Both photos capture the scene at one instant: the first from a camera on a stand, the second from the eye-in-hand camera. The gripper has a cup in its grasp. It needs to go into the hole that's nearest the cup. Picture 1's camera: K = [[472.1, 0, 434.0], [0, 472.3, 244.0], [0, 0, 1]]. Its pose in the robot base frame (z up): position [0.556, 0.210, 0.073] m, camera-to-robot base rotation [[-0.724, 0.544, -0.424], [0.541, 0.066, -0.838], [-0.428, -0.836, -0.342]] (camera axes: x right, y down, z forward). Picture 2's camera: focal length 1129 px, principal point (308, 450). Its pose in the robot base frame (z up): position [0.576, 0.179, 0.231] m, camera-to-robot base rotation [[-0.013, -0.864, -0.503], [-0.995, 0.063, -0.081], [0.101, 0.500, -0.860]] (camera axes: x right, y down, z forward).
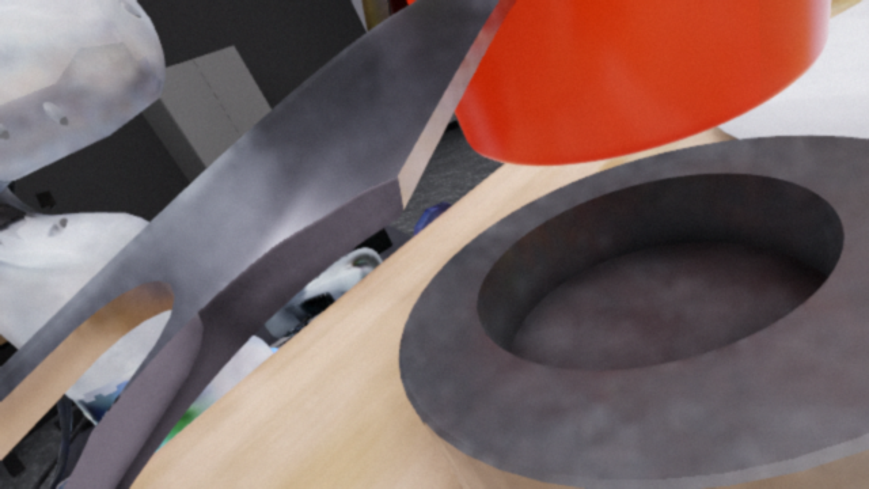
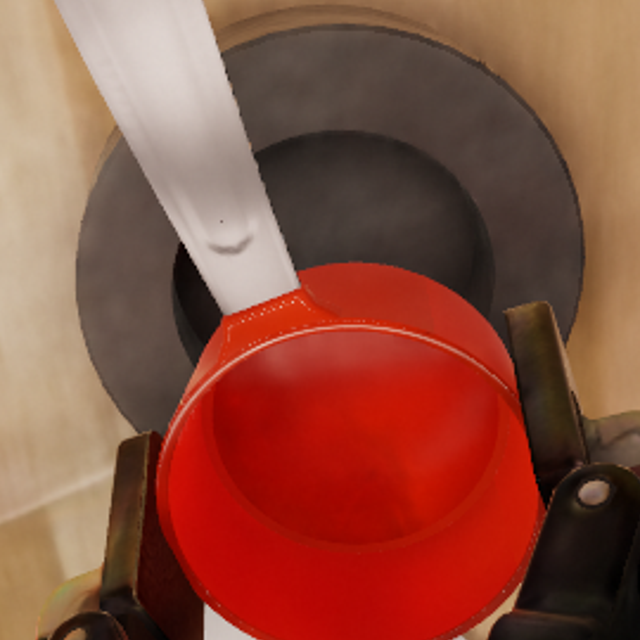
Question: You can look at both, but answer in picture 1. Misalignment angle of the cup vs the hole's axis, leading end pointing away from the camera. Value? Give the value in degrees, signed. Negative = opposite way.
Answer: 8
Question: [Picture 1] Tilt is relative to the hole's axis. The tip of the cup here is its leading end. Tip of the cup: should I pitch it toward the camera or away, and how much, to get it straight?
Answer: Toward, 8°
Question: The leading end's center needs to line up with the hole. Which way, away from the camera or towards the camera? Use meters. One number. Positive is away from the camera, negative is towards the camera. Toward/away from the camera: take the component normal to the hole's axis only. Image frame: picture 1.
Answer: -0.0097
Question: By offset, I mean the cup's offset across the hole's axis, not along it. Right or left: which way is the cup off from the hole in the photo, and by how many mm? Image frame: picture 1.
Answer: Right, 7.7 mm
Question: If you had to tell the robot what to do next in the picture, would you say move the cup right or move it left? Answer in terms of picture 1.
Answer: I'd say move it left.
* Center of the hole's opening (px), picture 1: (628, 252)
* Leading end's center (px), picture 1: (619, 86)
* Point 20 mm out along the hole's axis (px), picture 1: (596, 161)
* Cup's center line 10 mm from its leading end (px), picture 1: (608, 32)
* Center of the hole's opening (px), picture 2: (335, 293)
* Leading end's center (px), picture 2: (354, 418)
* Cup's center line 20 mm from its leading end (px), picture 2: (352, 469)
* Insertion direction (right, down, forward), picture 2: [-0.10, -0.50, 0.86]
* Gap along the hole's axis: 0.0291 m
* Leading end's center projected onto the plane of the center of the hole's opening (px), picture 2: (335, 350)
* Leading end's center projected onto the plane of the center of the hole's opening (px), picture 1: (660, 219)
